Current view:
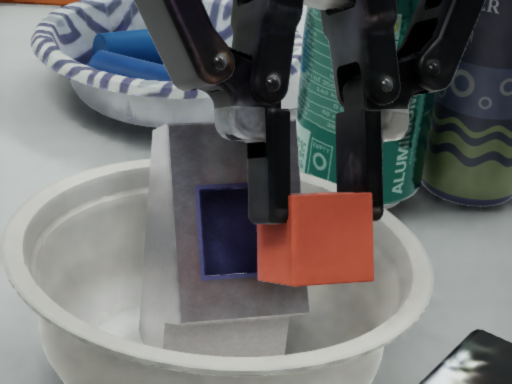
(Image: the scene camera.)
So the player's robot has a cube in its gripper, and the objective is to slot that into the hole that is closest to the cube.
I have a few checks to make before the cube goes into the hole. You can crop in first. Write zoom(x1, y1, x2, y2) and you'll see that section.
zoom(180, 140, 410, 370)
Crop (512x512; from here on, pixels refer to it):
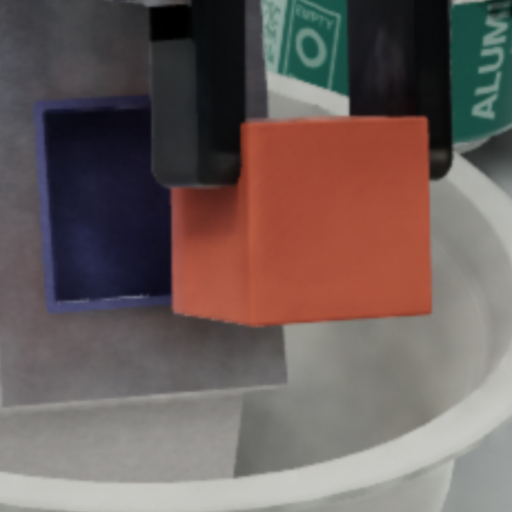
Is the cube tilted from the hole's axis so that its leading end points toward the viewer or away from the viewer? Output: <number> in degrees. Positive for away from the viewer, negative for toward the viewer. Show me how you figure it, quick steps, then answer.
If it were straight, the cube would be seen about 20° from end-on
It's seen about 25° from end-on
Its tail end leans 25 - 20 = 5° away from the viewer, so its leading end points toward the viewer
=> -5
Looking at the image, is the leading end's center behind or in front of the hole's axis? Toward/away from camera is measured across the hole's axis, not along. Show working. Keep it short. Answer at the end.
Leading end at x=258, y=213, hole at x=140, y=200
Gap along the axis ≈ 19.8 mm
Pushed straight in, it lands at x=217, y=217
Its miss has a component of 75.0 px away from the viewer
Scale that way ≈ 5.94 px/mm
Offset = 75.0 / 5.94 = 12.6 mm
=> Behind
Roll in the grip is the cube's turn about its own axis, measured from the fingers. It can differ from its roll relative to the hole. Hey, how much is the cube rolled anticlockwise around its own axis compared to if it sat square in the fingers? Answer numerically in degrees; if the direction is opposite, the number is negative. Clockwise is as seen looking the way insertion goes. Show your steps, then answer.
Across its leading end, its midline runs from x=257, y=118 to x=259, y=308
Square in the fingers, that would run from x=258, y=118 to x=258, y=308
So it's rolled about 1° anticlockwise
=> 1
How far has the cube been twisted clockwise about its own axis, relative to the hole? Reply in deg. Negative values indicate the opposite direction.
1
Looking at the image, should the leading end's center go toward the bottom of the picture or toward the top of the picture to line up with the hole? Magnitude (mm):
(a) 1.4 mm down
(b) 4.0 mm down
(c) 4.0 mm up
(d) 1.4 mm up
c
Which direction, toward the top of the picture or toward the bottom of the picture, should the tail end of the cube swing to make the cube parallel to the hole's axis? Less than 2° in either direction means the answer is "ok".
Up
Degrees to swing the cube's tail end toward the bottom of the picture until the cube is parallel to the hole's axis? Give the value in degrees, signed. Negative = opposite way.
-6
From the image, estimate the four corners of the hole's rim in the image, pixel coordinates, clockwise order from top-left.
x=42, y=109, x=223, y=100, x=236, y=290, x=55, y=303
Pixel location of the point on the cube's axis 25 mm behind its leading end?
x=328, y=223
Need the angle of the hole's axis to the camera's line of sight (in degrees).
17°
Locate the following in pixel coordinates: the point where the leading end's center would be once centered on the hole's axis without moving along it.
x=178, y=195
